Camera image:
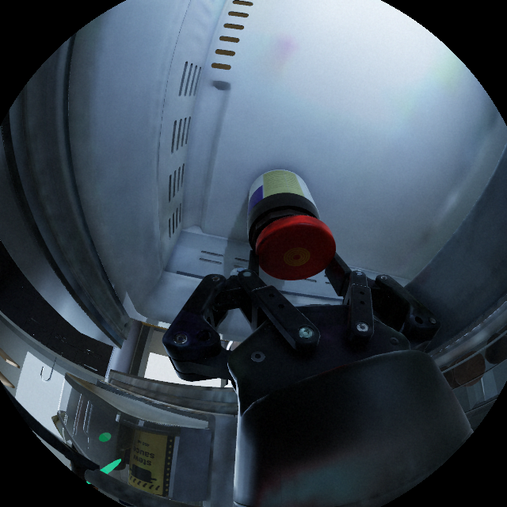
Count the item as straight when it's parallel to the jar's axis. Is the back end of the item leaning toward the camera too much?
No

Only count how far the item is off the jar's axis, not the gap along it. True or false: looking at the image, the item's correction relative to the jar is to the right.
False
